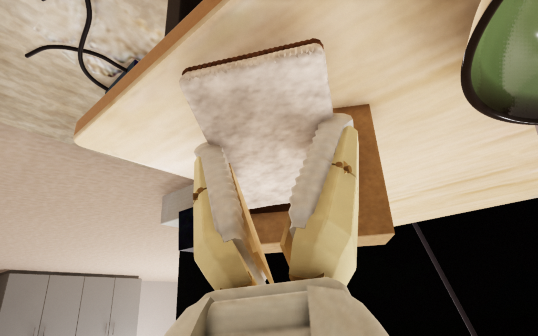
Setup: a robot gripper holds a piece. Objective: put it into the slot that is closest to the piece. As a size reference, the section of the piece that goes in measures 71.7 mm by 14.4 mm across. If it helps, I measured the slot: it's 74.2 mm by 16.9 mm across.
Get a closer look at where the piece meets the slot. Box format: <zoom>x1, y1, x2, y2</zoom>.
<zoom>190, 20, 420, 250</zoom>
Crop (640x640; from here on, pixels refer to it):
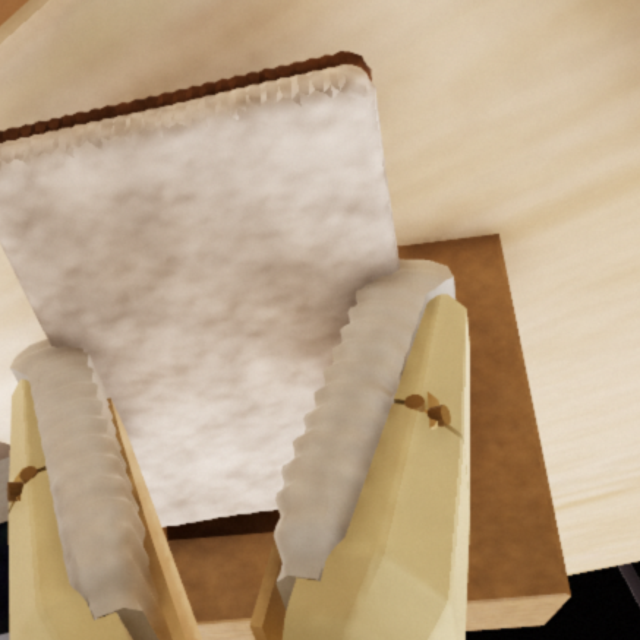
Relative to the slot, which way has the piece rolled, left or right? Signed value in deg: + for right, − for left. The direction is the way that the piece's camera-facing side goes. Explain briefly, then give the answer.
Across its leading end, its midline runs from [149, 514] to [420, 471]
Matched to the slot, that would run from [149, 511] to [420, 474]
So it's rolled about 1° right
Answer: 1
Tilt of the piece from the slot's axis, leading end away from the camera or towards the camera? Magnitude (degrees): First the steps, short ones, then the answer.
Leading end at [281, 493]
50 mm back along its center line: [234, 345]
If it were straight, that would be at [257, 416]
The difference has a component of 82.4 px away from the camera
At about 4.38 px/mm, that's 82.4 / 4.38 = 18.8 mm
Its tail end leans asin(18.8 / 50) = 22° that way, so its leading end points towards the camera
Answer: 22° towards
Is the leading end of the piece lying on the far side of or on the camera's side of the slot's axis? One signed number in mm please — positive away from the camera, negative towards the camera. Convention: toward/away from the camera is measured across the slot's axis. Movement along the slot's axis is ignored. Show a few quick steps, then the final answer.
Leading end at [281, 493], slot at [284, 498]
Gap along the axis ≈ 4.3 mm
Pushed straight in, it lands at [283, 498]
Its miss has a component of 0.6 px away from the camera
Scale that way ≈ 3.78 px/mm
Offset = 0.6 / 3.78 = 0.2 mm
Answer: 0.2
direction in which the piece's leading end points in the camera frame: [0.24, 0.68, 0.69]
